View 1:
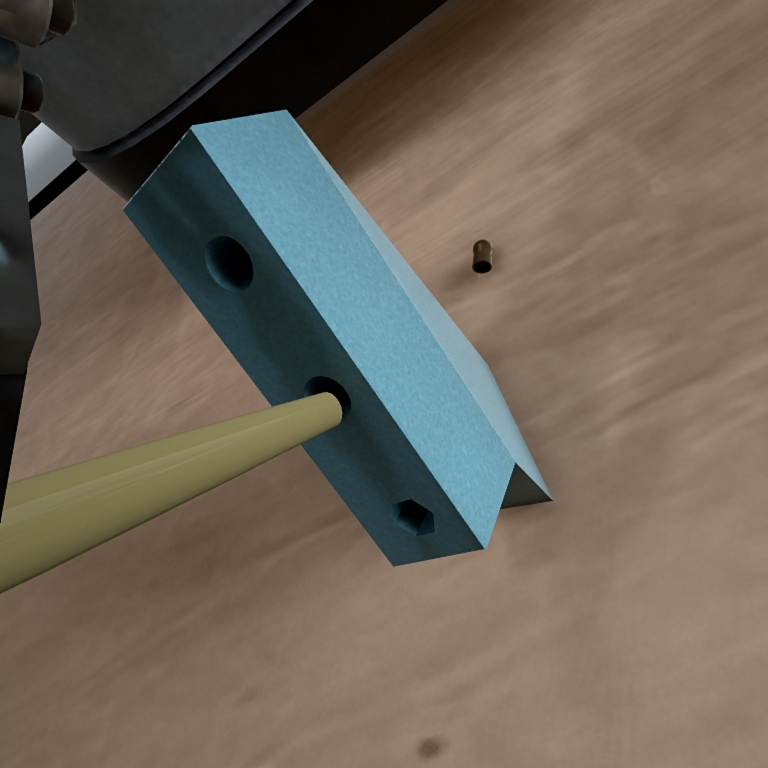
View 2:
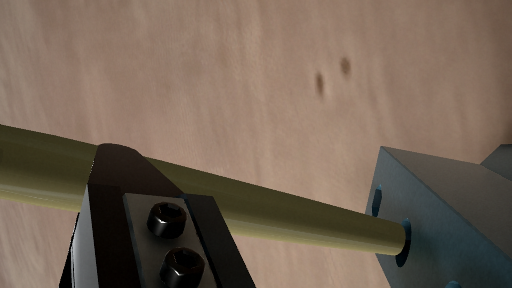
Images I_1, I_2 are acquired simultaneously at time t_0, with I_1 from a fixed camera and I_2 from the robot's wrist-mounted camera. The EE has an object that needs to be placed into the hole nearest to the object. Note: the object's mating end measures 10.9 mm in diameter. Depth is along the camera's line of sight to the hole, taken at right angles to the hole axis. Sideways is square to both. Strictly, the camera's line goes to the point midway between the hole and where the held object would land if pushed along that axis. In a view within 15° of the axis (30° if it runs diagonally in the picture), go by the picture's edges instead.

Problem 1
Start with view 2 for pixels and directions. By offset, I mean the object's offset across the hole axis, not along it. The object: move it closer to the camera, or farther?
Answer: Closer

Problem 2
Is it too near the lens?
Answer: No

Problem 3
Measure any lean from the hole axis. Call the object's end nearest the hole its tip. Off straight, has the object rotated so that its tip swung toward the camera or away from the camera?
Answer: Away from the camera

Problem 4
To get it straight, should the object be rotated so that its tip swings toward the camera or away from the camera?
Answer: Toward the camera
